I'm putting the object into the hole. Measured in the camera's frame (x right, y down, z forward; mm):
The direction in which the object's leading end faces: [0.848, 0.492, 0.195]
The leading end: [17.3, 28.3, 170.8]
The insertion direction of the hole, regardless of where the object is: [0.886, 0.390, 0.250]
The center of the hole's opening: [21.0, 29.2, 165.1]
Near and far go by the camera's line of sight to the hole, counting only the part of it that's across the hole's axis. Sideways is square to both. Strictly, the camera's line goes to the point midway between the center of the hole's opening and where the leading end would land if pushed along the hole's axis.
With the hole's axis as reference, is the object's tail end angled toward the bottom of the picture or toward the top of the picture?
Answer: Up
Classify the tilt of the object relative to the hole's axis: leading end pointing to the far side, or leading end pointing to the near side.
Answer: Near side
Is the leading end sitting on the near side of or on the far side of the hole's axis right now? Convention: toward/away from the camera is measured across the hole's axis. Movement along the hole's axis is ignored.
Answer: Far side
